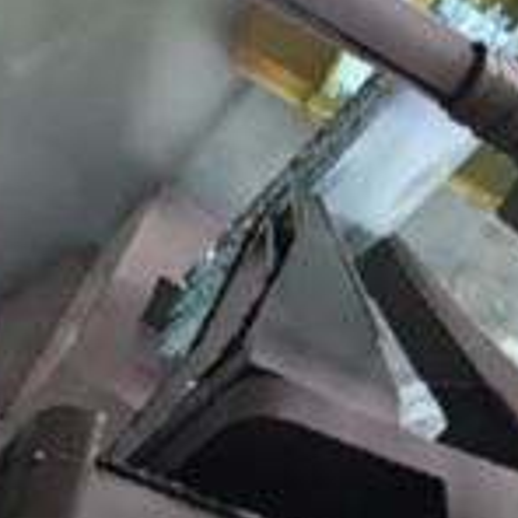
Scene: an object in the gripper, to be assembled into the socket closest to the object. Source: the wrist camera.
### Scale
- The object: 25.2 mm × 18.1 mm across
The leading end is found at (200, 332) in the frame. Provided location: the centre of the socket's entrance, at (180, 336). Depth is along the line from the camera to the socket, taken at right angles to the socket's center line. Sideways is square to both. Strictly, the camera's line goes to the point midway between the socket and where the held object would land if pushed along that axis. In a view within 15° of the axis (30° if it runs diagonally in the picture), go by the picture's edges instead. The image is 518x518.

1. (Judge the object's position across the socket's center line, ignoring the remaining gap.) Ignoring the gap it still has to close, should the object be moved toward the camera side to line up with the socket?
No
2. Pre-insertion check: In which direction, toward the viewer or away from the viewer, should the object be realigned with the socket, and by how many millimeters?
Away from the viewer, 2.1 mm
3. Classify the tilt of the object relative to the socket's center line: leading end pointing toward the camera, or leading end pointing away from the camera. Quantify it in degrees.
Away, 1.4°
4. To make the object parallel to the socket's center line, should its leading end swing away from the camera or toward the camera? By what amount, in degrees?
Toward, 1.4°
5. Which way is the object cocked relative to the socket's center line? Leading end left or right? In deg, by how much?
Right, 0.9°
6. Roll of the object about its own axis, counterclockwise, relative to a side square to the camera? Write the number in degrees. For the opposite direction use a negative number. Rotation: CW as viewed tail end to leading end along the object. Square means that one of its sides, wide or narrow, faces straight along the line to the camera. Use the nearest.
18.3
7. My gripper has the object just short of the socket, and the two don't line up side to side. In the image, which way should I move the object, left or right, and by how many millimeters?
Left, 2.5 mm
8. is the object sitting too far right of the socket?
yes
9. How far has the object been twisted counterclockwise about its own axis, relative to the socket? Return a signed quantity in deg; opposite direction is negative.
2.5
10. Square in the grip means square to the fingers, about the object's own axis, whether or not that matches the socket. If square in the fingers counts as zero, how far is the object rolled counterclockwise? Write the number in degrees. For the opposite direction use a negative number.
-8.0
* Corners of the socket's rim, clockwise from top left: (161, 273), (232, 322), (201, 403), (123, 351)
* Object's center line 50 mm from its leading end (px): (329, 200)
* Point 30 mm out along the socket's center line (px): (253, 265)
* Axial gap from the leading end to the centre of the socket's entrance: 7.2 mm
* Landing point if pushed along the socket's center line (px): (183, 348)
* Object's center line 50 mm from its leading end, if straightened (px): (335, 200)
